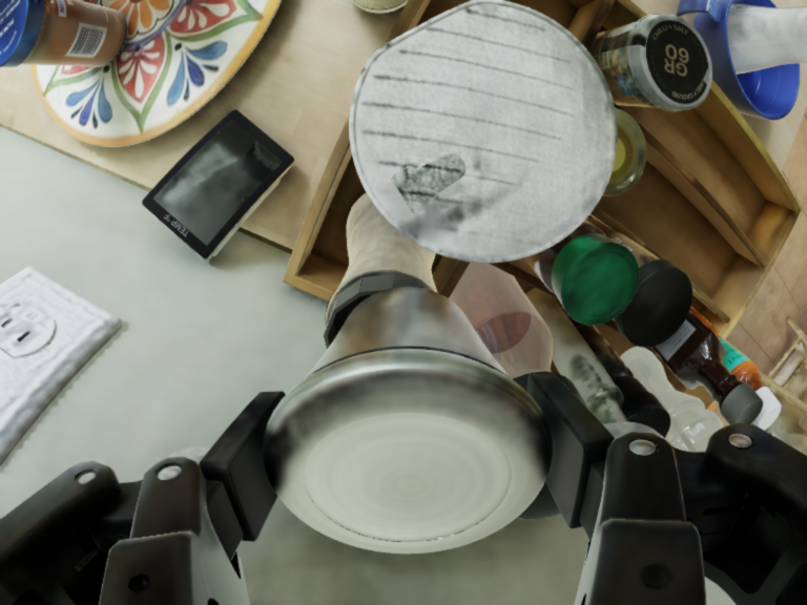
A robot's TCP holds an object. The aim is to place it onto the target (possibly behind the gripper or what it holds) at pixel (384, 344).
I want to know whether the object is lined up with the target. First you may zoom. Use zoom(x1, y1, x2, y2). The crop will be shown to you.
zoom(250, 170, 630, 550)
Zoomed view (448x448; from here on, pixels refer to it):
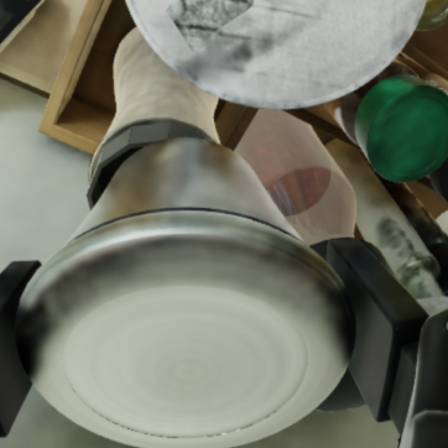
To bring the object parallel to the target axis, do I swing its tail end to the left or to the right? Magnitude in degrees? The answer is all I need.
1° right
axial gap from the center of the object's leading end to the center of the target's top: 3.4 mm
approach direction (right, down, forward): [0.00, -0.46, 0.89]
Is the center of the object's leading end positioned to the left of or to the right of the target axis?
right
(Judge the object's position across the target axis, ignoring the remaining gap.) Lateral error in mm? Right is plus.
8.1 mm
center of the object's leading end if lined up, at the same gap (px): (157, 211)
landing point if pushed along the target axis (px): (185, 206)
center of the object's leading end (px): (185, 212)
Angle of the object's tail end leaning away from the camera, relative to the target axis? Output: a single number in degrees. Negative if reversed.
-5
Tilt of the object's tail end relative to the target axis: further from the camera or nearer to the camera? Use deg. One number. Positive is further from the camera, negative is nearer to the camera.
-5
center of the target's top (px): (158, 205)
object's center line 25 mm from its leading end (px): (185, 262)
